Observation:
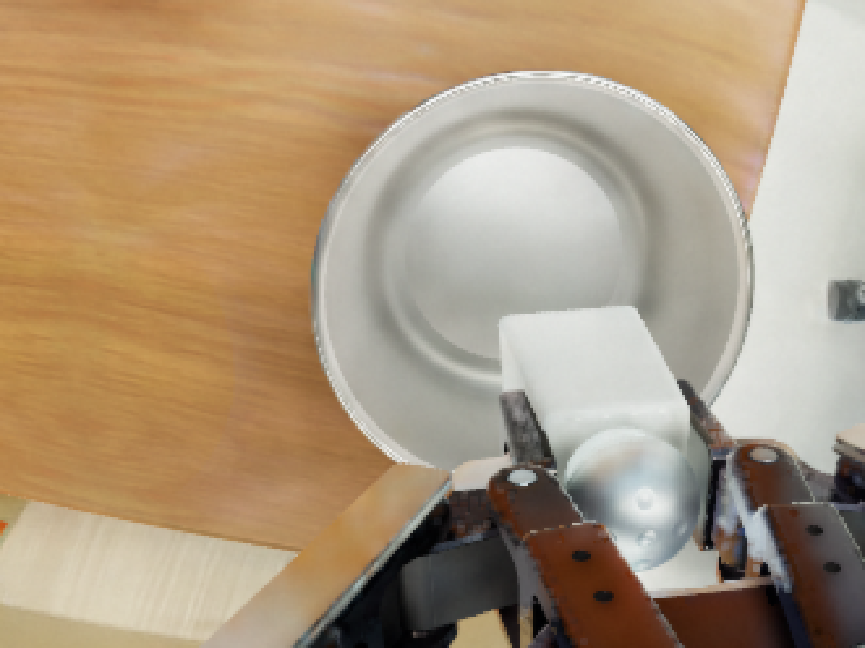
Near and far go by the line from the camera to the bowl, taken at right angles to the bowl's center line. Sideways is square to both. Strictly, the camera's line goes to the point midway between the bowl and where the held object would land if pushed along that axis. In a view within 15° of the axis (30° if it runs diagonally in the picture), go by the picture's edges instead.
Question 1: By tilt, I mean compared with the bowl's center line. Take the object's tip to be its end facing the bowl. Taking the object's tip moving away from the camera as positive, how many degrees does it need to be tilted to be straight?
-2°
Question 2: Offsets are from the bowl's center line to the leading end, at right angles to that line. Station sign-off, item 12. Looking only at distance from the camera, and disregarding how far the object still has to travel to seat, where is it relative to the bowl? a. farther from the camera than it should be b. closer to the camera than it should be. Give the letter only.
a
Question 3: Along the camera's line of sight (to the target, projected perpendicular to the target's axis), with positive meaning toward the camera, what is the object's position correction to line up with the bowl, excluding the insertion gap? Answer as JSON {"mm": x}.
{"mm": 18.5}
